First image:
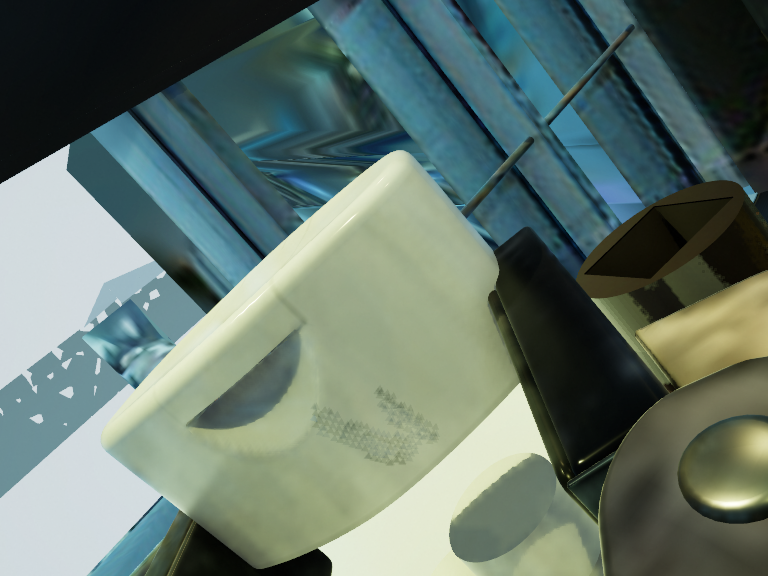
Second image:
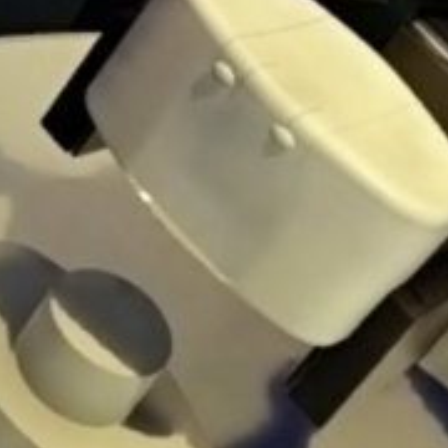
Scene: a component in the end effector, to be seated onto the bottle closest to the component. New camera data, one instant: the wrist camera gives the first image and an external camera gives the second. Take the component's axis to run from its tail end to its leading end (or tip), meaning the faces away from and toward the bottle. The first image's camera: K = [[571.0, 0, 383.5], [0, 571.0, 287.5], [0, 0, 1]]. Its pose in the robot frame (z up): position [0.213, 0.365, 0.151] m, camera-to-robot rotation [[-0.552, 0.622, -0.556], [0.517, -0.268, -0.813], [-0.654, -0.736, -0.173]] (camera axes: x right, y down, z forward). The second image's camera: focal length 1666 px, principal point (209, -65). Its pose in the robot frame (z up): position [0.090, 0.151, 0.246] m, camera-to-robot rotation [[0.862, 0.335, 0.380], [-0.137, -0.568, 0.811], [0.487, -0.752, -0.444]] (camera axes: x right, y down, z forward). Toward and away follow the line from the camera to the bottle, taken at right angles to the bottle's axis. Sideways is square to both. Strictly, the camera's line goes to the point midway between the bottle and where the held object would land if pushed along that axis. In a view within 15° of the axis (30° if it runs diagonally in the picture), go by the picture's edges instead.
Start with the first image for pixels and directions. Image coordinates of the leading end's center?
(386, 423)

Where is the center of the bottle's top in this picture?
(498, 502)

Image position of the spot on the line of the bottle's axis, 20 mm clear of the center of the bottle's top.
(404, 401)

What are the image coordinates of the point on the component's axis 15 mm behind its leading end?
(298, 339)

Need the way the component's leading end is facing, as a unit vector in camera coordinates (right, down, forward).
[0.67, 0.70, 0.24]

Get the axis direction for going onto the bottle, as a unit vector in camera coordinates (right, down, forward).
[0.65, 0.74, 0.17]

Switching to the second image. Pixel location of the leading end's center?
(227, 201)

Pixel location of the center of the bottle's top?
(112, 320)

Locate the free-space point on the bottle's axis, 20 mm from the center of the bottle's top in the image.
(185, 216)

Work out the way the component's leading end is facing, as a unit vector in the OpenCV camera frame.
[-0.54, 0.74, 0.39]

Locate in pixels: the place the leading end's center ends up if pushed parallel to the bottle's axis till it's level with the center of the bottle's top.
(147, 311)

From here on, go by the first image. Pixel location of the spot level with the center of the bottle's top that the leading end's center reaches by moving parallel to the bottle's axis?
(497, 541)

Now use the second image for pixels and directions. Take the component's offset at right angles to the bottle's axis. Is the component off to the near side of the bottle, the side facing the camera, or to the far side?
far

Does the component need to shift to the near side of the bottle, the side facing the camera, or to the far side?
near

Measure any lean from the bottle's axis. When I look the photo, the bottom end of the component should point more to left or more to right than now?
right

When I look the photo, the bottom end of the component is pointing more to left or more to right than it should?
left

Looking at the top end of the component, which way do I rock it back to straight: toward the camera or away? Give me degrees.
Toward the camera, 4°

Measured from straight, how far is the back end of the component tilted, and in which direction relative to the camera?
4°, away from the camera

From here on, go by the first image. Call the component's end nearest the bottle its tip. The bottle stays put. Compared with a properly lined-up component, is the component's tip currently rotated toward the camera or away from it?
The tip is rotated 3° away from the camera.

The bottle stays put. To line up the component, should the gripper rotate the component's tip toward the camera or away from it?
Rotate the tip 3° toward the camera.
